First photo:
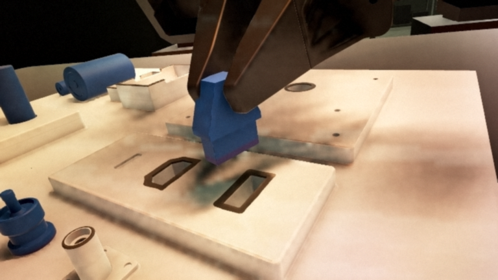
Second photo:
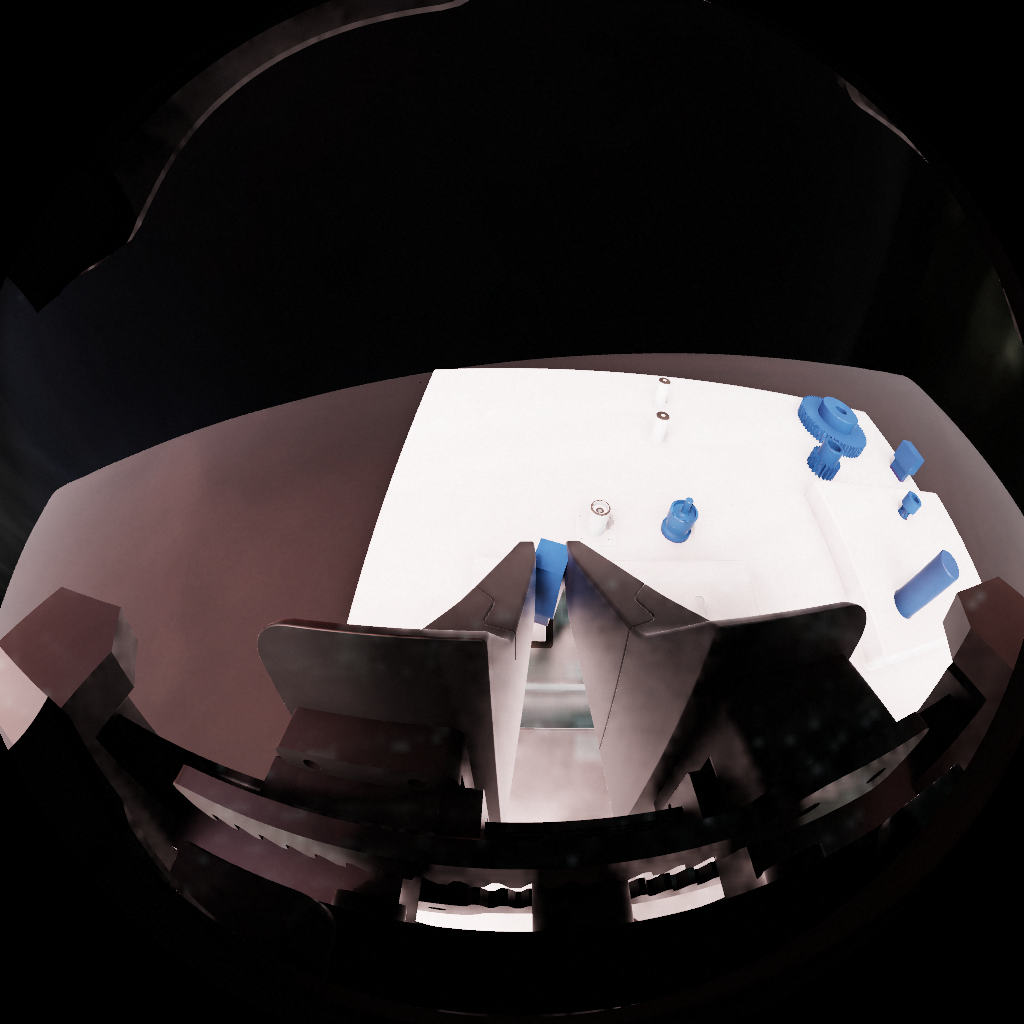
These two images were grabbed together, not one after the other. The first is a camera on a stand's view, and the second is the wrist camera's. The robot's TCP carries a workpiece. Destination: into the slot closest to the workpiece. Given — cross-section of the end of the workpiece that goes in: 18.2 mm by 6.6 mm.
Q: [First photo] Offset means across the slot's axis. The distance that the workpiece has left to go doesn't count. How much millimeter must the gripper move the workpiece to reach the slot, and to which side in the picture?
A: 2.1 mm to the right
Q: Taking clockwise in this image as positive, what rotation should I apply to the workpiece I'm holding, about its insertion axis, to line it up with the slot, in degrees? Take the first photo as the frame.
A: -17.3°
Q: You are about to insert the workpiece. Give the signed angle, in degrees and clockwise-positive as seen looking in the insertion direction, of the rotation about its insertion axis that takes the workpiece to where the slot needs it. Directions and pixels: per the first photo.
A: -17.3°
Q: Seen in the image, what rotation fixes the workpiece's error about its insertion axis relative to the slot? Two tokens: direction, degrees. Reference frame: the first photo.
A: anticlockwise 17.3
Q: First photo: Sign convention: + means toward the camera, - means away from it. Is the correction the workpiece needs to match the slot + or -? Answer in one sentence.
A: The correction is +.
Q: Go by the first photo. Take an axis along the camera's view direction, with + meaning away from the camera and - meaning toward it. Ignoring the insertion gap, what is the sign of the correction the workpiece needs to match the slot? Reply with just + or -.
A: -
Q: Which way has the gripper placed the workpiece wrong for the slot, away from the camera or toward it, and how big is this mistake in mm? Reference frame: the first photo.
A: Away from the camera, 2.0 mm.
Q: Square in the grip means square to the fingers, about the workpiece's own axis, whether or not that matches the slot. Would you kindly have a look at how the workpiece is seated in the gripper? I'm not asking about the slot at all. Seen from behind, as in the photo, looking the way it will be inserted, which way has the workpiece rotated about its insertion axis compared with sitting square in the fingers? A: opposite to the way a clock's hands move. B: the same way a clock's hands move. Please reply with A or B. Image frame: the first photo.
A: B
